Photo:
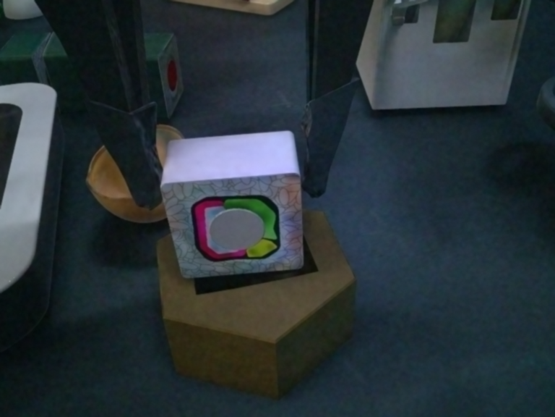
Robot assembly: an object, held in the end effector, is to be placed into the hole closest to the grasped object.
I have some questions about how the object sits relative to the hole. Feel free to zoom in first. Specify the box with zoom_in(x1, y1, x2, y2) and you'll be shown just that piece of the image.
zoom_in(100, 70, 380, 350)
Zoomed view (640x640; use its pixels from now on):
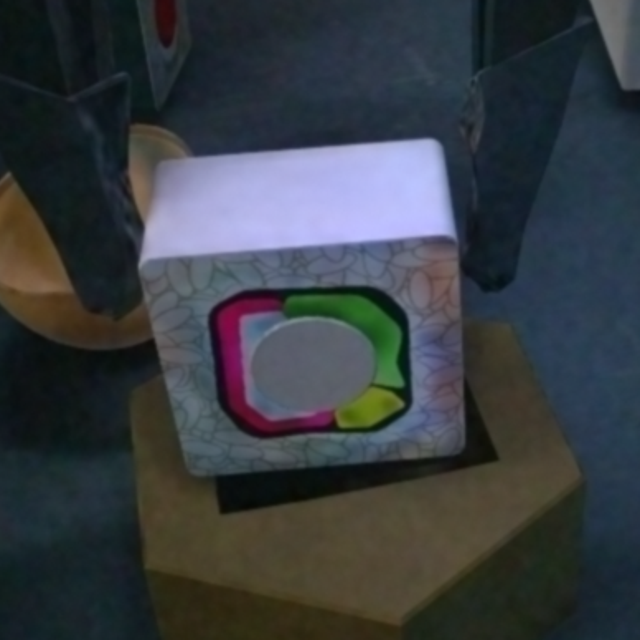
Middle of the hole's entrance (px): (346, 430)
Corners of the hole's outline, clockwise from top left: (201, 401), (456, 355), (500, 462), (220, 517)
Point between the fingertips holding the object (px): (306, 306)
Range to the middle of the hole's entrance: 17.8 cm
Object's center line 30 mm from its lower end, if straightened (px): (308, 232)
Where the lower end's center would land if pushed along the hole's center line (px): (328, 432)
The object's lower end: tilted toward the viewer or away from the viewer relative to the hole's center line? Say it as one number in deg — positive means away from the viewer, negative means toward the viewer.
+2
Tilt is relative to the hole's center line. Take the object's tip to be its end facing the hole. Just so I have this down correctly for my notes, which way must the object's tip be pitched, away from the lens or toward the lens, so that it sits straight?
Toward
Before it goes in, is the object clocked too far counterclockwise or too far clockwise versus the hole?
clockwise
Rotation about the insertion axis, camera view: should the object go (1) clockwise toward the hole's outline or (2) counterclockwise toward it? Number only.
2
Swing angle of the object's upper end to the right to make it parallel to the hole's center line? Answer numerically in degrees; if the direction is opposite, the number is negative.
+1
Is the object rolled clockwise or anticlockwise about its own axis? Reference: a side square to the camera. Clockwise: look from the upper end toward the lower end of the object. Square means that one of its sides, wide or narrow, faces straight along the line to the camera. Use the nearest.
Clockwise
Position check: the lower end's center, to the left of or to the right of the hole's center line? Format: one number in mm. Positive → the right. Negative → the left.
-2.5
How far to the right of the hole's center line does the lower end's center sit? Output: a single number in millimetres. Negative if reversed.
-2.5
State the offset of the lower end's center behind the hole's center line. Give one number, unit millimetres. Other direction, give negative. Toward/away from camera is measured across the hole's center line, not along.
0.0
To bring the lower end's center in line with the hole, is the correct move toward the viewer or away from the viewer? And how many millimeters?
0.0 mm
